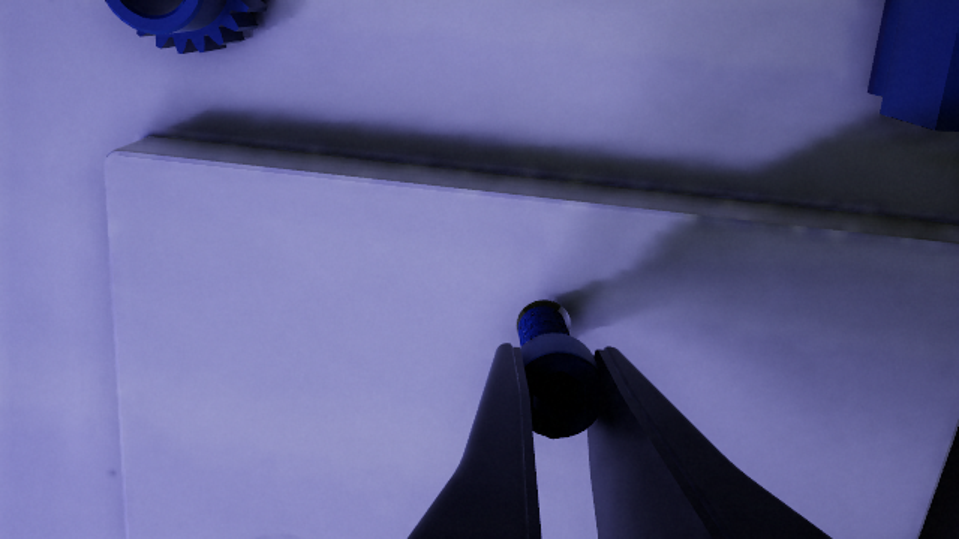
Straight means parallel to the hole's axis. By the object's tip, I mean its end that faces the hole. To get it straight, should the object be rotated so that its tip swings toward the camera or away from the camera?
Toward the camera
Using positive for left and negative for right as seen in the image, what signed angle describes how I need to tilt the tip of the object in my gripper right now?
-2°
